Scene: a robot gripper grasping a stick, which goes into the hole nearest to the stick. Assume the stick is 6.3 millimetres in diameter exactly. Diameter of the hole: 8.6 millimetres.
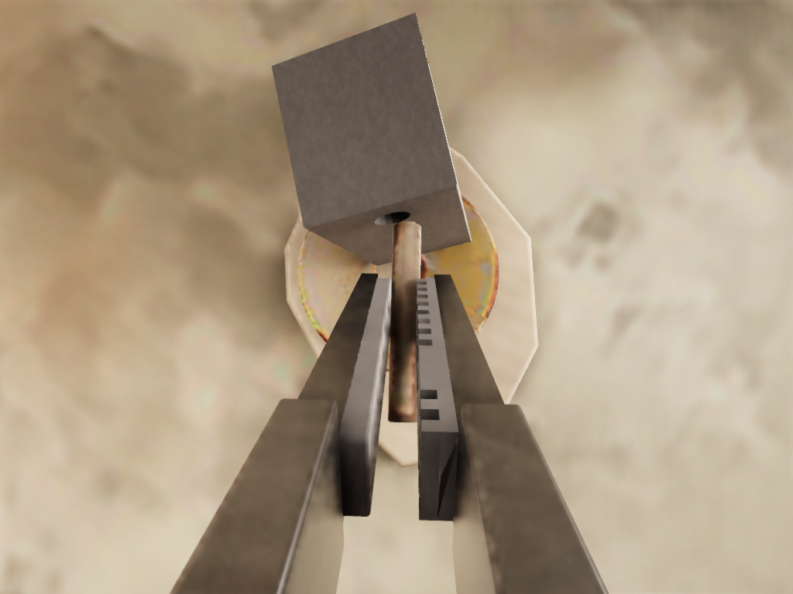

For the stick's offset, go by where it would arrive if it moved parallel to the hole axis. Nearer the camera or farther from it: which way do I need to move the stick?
Farther from it.
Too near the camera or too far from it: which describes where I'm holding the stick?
Too near the camera.
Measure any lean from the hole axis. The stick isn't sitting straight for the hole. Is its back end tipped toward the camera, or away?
Toward
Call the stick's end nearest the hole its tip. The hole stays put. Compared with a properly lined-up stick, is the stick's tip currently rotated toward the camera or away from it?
The tip is rotated 9° away from the camera.
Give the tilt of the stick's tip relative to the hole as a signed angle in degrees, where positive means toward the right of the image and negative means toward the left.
+13°
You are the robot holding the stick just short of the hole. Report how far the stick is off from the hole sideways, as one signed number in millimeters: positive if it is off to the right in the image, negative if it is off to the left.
+2.8 mm
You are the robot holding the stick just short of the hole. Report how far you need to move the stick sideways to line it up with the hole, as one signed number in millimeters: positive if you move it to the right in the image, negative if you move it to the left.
-2.8 mm
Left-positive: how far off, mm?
-2.8 mm
